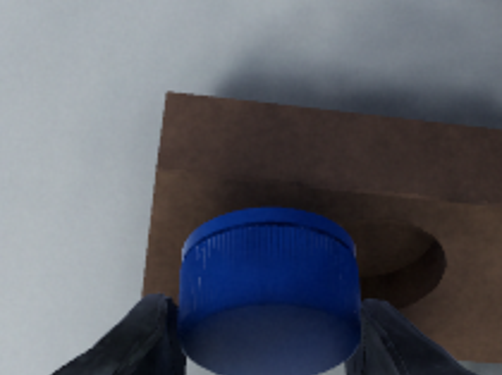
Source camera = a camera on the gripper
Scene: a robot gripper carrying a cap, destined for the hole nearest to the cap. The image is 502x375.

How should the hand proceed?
Swing the cap's back end 7° toward the viewer, pivoting on its leading end. Shift the cap 17.9 mm to the right and 22.2 mm away from the viewer. Then slide it straight in.
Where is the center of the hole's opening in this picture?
(369, 269)
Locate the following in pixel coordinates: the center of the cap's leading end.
(269, 256)
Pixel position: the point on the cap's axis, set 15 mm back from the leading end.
(270, 342)
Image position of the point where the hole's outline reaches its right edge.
(446, 264)
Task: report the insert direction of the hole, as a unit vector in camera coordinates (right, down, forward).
[-0.02, -0.61, 0.79]
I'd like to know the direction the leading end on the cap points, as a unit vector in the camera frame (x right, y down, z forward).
[-0.01, -0.70, 0.71]
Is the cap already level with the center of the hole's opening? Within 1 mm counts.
no
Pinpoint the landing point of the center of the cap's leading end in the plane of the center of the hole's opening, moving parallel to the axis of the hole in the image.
(268, 201)
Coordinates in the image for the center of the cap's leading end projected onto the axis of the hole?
(376, 325)
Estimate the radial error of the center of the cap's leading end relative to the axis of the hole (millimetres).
28.5 mm
